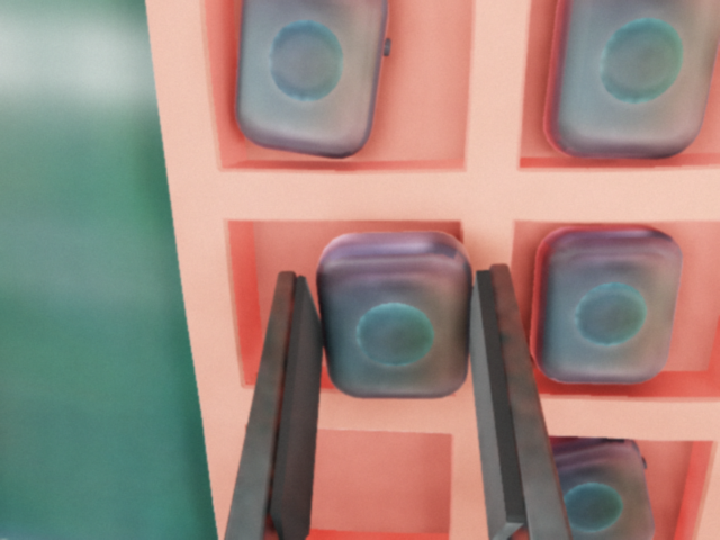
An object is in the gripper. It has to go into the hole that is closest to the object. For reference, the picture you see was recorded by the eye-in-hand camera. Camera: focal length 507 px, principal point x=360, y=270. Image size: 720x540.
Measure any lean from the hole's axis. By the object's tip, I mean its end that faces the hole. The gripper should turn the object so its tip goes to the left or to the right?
So the tip goes to the right.

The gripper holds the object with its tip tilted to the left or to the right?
The tip is tilted to the left.

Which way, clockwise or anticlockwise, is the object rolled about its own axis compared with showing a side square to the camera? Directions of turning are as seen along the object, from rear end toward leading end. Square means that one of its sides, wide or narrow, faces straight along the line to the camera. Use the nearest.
anticlockwise

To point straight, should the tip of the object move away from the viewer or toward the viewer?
away

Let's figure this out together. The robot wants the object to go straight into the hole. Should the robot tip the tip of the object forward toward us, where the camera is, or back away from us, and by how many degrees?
Back away from us, 11 degrees.

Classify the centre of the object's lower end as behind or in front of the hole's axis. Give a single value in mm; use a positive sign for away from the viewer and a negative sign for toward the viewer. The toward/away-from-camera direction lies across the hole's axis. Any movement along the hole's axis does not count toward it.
-7.4

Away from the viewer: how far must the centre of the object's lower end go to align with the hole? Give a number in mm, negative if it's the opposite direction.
7.4

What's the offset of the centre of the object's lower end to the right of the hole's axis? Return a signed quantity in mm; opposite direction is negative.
14.2
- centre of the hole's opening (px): x=345, y=310
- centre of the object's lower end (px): x=395, y=309
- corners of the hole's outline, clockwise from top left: x=226, y=220, x=464, y=221, x=455, y=395, x=242, y=388
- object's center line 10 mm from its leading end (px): x=394, y=330
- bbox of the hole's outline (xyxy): [226, 220, 464, 395]
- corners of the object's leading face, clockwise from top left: x=317, y=231, x=470, y=227, x=463, y=376, x=334, y=376
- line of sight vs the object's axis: 33 degrees
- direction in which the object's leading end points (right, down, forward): [0.08, -0.48, 0.87]
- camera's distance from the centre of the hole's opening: 15.3 cm
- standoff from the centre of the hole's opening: 10.1 mm
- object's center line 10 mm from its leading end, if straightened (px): x=394, y=323
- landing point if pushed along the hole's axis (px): x=396, y=296
